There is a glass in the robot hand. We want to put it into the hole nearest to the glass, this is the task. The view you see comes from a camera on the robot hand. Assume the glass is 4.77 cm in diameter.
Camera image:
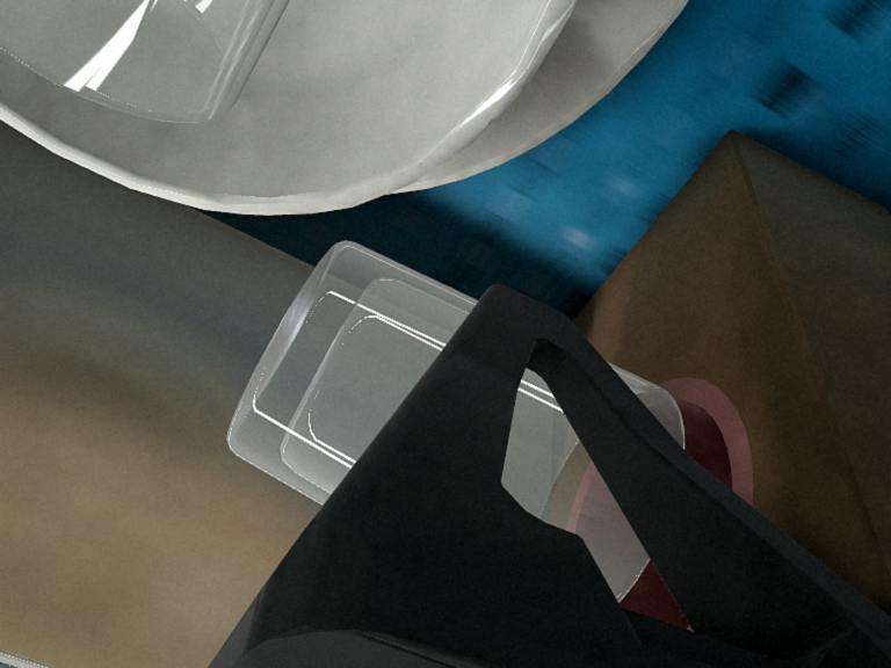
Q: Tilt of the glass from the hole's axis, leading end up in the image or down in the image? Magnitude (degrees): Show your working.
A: Leading end at (597, 504)
50 mm back along its center line: (351, 374)
If it were straight, that would be at (337, 405)
The difference has a component of 33.9 px up in the image
At about 5.99 px/mm, that's 33.9 / 5.99 = 5.7 mm
Its back end leans asin(5.7 / 50) = 7° that way, so its leading end points down in the image
Answer: 7° down

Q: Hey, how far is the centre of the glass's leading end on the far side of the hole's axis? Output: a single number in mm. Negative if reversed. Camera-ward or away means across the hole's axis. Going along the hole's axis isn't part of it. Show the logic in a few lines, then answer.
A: Leading end at (597, 504), hole at (639, 523)
Gap along the axis ≈ 9.4 mm
Pushed straight in, it lands at (642, 521)
Its miss has a component of 2.7 px closer to the camera
Scale that way ≈ 2.97 px/mm
Offset = 2.7 / 2.97 = 0.9 mm
Answer: -0.9

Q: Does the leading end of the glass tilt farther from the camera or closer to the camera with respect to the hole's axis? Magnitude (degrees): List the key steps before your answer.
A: If it were straight, the glass would be seen about 63° from end-on
It's seen about 64° from end-on
Its back end leans 64 - 63 = 1° farther from the camera, so its leading end points closer to the camera
Answer: 1° closer
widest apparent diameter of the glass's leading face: 272 px
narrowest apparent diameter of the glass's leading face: 125 px
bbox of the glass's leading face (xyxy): [527, 387, 688, 639]
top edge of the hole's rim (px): (678, 398)
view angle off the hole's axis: 59°
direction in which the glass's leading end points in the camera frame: [0.87, 0.48, 0.13]
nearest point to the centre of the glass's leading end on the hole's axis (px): (594, 506)
